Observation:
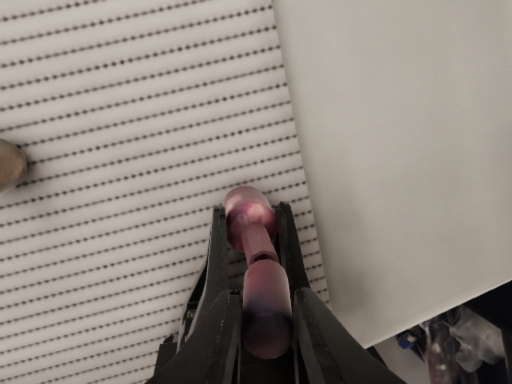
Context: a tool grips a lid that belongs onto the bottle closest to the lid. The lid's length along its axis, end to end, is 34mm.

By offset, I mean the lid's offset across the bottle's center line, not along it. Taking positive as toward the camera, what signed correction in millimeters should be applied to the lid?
+2 mm

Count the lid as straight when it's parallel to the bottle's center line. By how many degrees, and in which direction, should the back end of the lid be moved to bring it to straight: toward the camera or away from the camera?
8.1°, away from the camera

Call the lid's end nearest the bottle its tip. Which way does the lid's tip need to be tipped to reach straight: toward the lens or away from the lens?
Toward the lens, by 8.1°.

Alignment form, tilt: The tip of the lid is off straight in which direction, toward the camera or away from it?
The tip is off straight by 8.1° away from the camera.

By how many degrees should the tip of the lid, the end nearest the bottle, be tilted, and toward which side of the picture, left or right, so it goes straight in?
7.1° to the left

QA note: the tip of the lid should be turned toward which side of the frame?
Left

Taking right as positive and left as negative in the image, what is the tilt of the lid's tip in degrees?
7.1°

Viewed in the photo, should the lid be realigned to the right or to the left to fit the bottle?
Right
